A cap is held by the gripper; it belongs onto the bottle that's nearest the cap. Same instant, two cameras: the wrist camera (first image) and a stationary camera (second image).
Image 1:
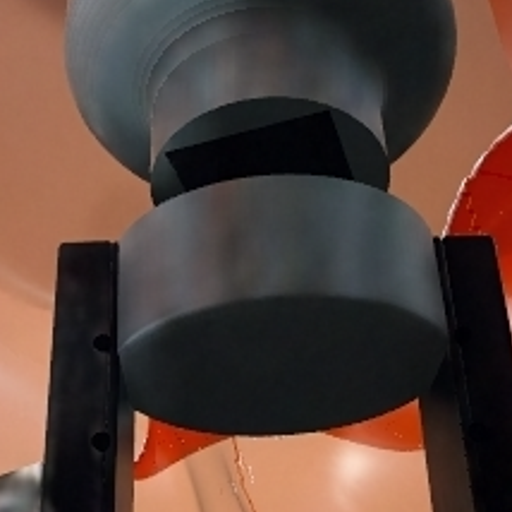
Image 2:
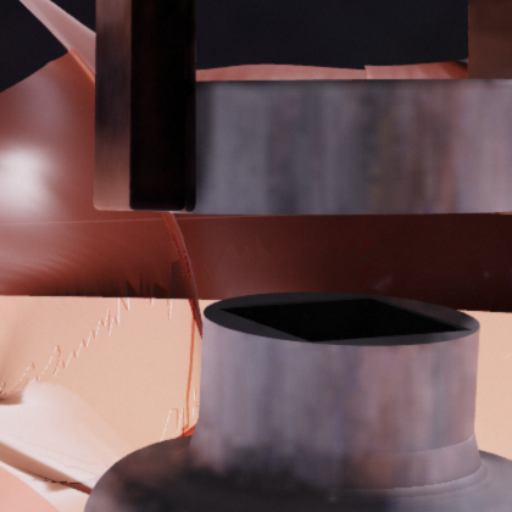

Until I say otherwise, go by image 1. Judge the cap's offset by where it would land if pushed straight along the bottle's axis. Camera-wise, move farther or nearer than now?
Nearer
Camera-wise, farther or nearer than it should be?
Farther
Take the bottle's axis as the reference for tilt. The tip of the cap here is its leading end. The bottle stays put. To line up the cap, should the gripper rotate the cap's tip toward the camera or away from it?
Rotate the tip 9° away from the camera.
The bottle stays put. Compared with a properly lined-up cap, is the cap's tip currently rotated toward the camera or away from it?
The tip is rotated 9° toward the camera.
